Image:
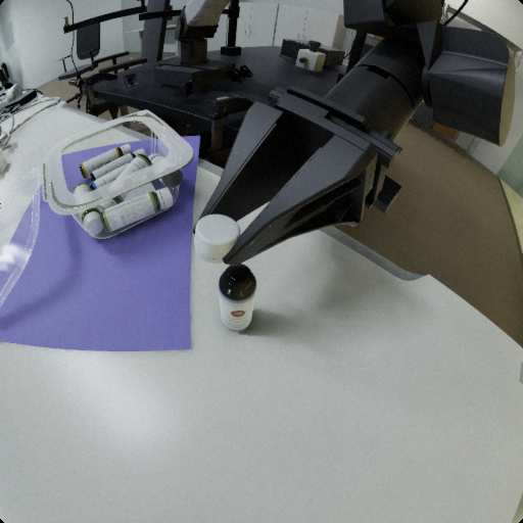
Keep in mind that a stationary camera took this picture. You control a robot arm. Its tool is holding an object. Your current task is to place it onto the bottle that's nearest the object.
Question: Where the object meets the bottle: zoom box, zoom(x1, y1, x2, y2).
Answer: zoom(140, 200, 270, 330)
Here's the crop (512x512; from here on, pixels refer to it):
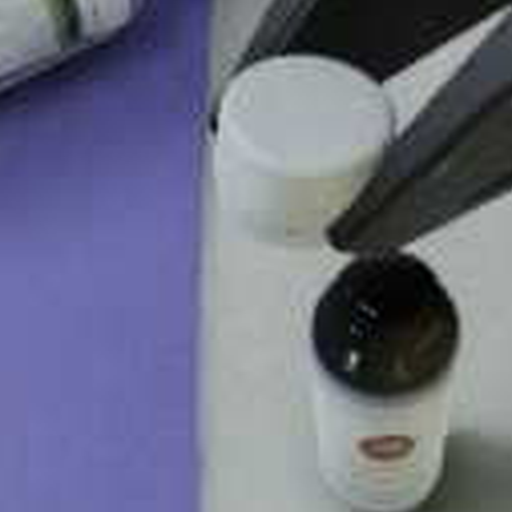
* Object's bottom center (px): [297, 187]
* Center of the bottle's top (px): [387, 294]
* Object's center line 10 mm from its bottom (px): [306, 129]
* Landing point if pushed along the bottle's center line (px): [305, 286]
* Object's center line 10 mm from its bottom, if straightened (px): [294, 136]
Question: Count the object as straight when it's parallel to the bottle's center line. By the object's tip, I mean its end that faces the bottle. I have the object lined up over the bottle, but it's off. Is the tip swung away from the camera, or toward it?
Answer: Toward the camera.
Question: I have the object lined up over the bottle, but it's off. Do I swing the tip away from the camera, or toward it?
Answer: Away from the camera.
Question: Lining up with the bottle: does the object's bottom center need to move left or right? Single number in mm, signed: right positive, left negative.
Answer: 12
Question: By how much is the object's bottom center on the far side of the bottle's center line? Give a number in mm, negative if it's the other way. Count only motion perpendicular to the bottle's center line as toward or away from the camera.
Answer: 2
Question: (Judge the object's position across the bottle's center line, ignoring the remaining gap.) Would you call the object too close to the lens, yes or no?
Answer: No
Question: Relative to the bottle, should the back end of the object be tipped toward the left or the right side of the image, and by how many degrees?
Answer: Toward the left side, 8.3 degrees
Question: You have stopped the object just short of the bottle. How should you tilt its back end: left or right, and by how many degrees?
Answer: Left, 8.3°
